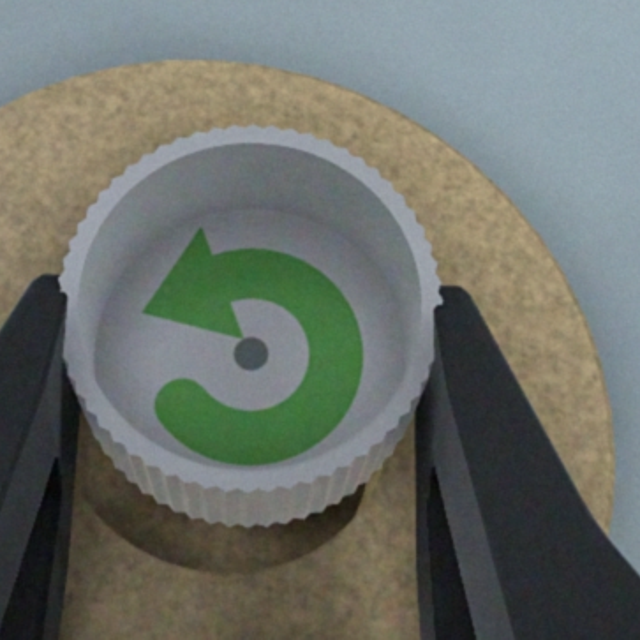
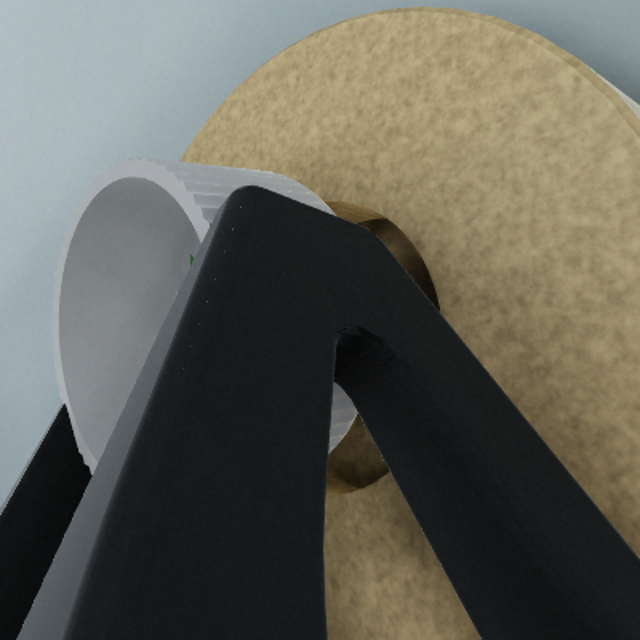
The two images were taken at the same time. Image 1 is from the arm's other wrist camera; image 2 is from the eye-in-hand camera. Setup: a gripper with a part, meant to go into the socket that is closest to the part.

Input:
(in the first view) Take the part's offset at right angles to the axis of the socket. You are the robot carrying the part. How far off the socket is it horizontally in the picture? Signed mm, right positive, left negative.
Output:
+0.7 mm
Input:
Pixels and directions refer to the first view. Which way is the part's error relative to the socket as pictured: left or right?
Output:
Right
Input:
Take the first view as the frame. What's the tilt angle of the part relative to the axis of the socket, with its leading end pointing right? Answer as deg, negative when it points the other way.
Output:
6
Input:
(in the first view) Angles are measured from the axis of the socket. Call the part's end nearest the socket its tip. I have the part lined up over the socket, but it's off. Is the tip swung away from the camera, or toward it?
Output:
Away from the camera.
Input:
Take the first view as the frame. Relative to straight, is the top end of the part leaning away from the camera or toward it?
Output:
It leans 8 degrees toward the camera.
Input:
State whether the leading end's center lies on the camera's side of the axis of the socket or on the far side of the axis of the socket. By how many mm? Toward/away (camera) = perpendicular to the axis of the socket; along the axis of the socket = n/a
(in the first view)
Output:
far side, 1.5 mm
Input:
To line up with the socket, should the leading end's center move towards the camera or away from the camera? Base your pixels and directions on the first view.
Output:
towards
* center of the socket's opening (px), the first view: (226, 402)
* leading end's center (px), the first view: (250, 359)
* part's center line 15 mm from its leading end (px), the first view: (250, 307)
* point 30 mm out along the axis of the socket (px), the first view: (276, 269)
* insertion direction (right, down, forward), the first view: [-0.20, 0.50, 0.85]
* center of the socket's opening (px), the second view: (314, 342)
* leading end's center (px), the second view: (266, 320)
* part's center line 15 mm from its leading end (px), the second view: (144, 329)
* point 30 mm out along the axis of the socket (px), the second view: (84, 312)
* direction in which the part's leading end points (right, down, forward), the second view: [0.80, 0.03, 0.60]
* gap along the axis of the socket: 8.2 mm
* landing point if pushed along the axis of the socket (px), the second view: (317, 327)
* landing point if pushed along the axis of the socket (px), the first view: (238, 391)
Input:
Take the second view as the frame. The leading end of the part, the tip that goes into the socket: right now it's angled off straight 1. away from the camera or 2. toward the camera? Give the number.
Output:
2
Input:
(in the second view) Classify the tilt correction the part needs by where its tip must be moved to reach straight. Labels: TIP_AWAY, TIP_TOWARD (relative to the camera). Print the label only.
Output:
TIP_AWAY
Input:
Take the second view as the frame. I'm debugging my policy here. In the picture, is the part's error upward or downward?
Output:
Upward
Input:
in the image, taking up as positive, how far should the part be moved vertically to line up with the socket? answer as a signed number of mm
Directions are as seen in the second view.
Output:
-1.6 mm
